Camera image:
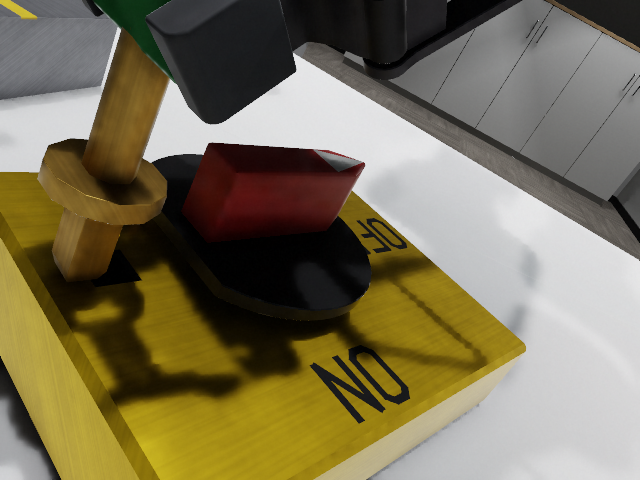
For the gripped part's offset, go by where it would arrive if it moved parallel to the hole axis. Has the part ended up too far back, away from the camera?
No
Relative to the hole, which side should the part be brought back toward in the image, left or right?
Right
